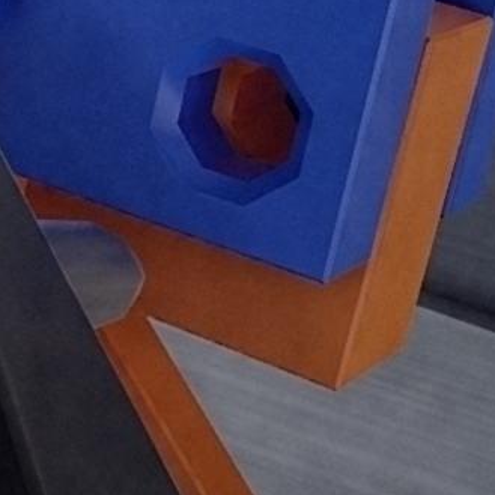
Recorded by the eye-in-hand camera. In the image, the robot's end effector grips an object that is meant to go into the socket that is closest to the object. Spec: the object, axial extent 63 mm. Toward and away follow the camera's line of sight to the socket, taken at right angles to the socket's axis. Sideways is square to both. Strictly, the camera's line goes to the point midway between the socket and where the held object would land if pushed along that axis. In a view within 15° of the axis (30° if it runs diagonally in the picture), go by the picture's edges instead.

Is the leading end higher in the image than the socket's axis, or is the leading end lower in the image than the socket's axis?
Lower

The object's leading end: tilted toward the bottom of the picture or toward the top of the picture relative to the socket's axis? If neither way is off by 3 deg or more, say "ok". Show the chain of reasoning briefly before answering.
Leading end at (125, 276)
10 mm back along its center line: (47, 276)
If it were straight, that would be at (52, 309)
The difference has a component of 32.4 px toward the top of the picture
At about 17.8 px/mm, that's 32.4 / 17.8 = 1.8 mm
Its tail end leans asin(1.8 / 10) = 10° that way, so its leading end points toward the bottom of the picture
=> Down

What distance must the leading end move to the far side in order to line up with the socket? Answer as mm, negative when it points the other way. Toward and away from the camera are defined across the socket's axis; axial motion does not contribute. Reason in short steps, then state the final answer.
Leading end at (125, 276), socket at (230, 121)
Gap along the axis ≈ 6.1 mm
Pushed straight in, it lands at (166, 257)
Its miss has a component of 115.1 px to the far side
Scale that way ≈ 14.89 px/mm
Offset = 115.1 / 14.89 = 7.7 mm
=> -7.7

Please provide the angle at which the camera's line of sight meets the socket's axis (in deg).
24 deg

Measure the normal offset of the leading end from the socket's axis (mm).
9.9 mm
